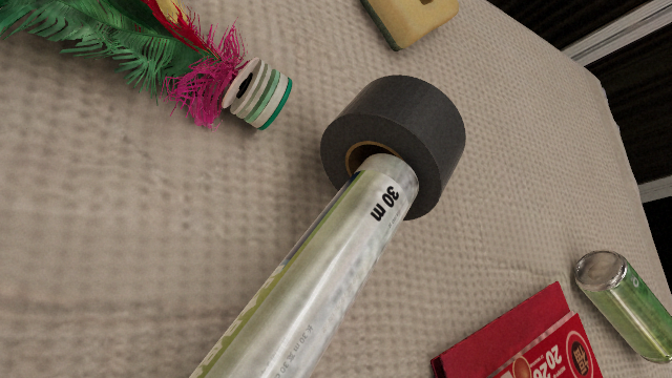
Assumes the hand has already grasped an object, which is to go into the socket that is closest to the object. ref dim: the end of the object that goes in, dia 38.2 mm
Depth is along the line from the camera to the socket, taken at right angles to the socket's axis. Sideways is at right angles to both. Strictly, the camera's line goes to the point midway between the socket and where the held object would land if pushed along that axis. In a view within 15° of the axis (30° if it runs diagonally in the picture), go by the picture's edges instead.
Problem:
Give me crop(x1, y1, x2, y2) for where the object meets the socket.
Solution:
crop(160, 58, 480, 378)
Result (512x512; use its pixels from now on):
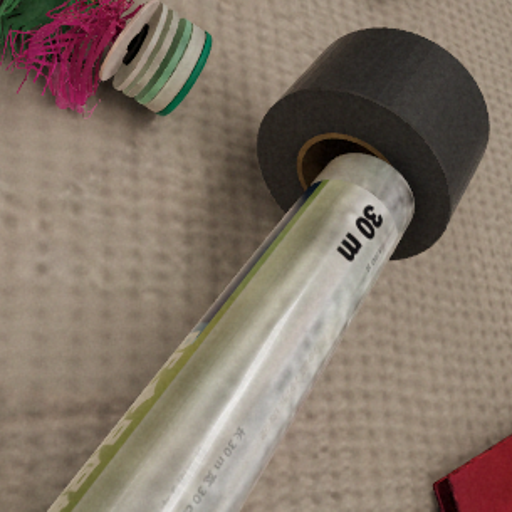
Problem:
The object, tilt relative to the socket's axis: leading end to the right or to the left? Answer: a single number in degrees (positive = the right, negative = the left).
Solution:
1
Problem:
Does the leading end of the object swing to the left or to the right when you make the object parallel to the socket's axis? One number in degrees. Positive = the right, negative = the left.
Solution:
-1
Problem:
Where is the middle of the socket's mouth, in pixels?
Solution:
(347, 181)
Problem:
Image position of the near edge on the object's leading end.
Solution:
(390, 162)
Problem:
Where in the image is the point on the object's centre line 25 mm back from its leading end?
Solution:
(339, 234)
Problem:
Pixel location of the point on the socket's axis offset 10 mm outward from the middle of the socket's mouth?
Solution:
(336, 197)
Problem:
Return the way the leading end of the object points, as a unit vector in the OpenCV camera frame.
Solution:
[0.49, -0.60, 0.64]
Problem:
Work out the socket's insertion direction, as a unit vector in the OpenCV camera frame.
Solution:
[0.47, -0.61, 0.63]
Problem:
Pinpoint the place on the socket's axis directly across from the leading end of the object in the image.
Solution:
(346, 184)
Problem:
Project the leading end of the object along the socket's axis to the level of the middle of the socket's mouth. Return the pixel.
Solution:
(370, 190)
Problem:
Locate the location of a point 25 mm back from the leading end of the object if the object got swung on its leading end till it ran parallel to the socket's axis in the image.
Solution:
(340, 235)
